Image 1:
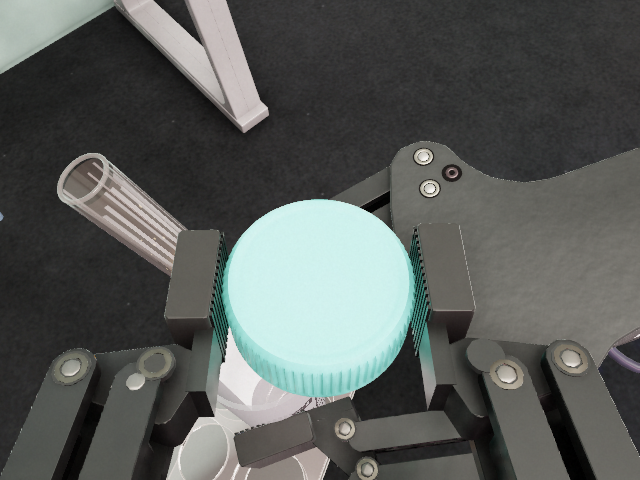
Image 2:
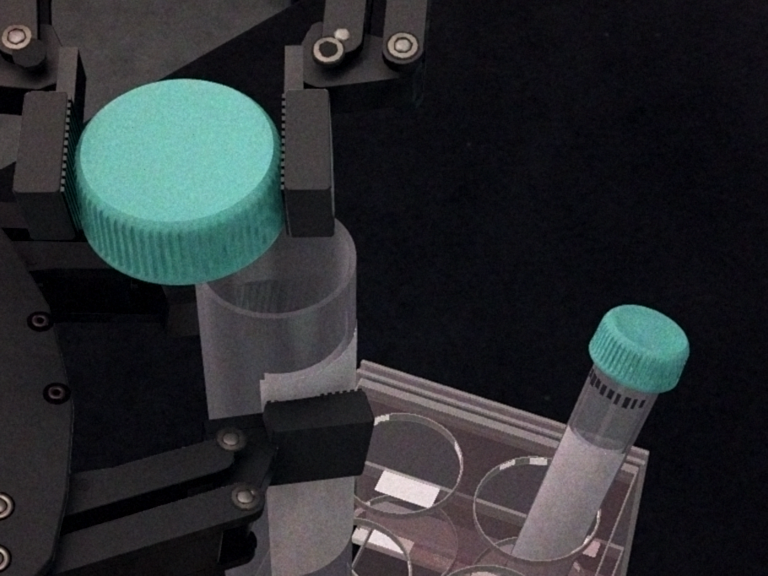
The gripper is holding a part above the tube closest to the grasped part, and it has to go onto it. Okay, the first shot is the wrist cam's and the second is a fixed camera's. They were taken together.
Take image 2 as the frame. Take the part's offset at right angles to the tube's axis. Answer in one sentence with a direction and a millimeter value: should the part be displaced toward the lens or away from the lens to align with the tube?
It should be displaced 1.1 mm away from the lens.
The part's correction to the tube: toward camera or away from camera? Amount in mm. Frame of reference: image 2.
Away from camera, 1.1 mm.
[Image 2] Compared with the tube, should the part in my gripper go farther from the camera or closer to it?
It should go farther from the camera.
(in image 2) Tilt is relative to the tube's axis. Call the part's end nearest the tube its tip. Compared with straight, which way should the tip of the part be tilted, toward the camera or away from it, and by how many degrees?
Toward the camera, 3°
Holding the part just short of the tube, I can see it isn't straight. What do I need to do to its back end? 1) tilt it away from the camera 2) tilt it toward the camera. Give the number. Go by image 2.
1
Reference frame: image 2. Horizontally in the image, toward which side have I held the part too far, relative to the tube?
The left.
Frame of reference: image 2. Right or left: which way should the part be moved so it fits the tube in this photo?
right
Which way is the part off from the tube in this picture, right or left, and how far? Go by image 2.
Left, 14.3 mm
